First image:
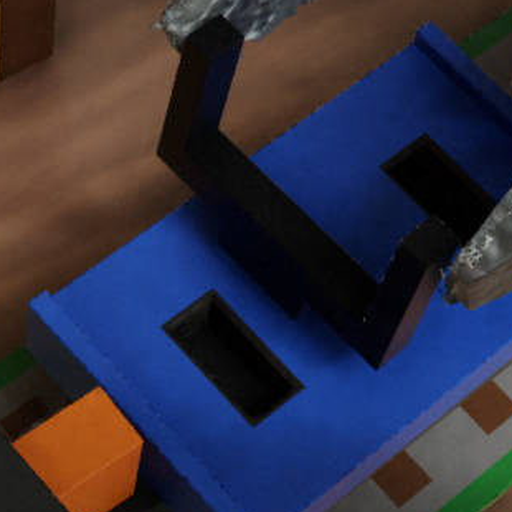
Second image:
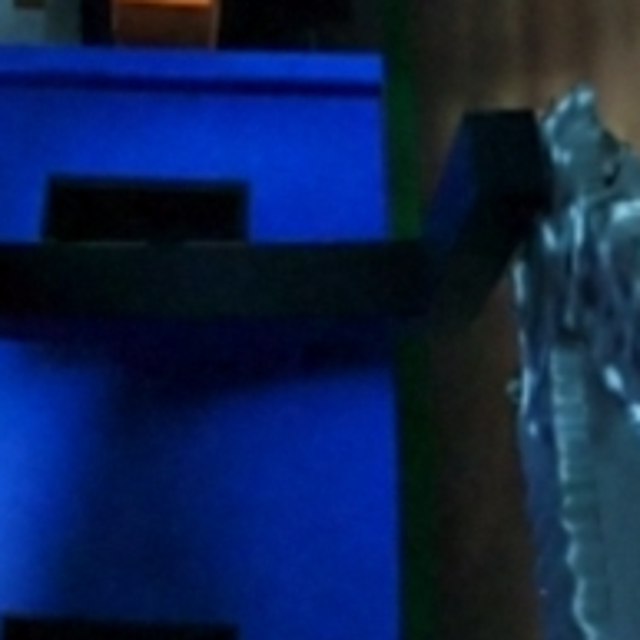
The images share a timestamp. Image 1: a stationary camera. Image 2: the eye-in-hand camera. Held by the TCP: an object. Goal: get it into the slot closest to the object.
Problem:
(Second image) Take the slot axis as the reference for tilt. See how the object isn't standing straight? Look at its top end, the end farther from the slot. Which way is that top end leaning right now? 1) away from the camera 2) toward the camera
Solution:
2

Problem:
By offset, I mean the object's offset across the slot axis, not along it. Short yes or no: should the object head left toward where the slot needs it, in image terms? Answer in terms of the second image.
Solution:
Yes

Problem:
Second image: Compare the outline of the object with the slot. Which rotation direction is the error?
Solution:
Counterclockwise

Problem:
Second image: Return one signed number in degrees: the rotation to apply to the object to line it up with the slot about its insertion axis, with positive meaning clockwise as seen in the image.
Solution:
2

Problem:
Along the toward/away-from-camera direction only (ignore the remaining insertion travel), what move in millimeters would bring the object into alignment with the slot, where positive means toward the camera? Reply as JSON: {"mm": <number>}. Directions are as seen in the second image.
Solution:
{"mm": -15.1}

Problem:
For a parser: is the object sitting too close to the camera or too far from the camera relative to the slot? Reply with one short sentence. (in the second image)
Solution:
It is too close to the camera.

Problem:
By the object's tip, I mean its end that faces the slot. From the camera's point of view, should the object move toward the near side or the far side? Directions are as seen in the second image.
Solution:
Toward the far side.
